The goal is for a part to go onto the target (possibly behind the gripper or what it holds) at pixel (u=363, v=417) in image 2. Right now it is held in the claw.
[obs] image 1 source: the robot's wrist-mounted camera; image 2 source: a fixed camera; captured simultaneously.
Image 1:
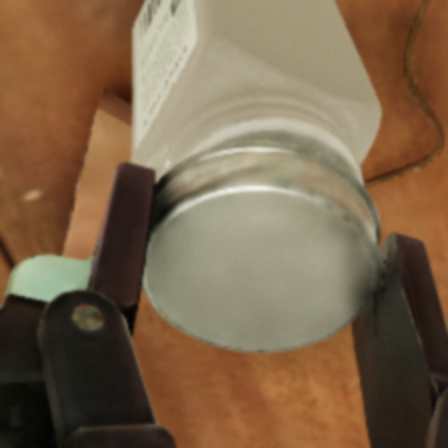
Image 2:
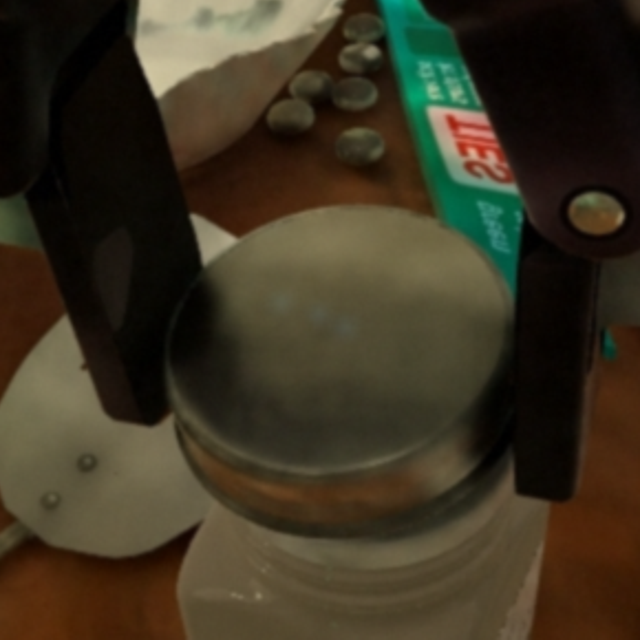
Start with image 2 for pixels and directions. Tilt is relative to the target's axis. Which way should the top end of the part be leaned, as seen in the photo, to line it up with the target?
Right
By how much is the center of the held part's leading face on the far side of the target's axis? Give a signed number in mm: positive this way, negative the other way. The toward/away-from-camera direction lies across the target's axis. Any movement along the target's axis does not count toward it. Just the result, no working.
1
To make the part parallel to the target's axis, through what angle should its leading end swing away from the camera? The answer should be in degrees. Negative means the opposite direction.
-7
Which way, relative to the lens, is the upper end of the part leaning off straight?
Toward the lens
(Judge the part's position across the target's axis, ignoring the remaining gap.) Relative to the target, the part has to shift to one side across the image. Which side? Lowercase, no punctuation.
right
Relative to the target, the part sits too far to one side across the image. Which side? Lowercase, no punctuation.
left
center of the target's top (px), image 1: [266, 216]
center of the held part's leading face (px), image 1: [259, 233]
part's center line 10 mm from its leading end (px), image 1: [258, 271]
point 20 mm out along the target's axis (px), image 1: [277, 283]
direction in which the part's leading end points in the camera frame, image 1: [0.03, -0.62, 0.79]
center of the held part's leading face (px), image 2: [347, 382]
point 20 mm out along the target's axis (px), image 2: [359, 299]
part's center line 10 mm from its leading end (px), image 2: [335, 331]
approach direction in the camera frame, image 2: [0.07, 0.79, 0.61]
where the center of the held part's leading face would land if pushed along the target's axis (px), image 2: [348, 414]
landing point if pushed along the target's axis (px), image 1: [256, 214]
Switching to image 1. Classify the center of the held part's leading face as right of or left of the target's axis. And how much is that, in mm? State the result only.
left, 2 mm
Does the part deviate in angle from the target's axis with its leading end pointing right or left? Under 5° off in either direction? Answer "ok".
right
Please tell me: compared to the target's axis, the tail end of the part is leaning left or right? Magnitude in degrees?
left, 7°
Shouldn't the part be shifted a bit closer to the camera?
No
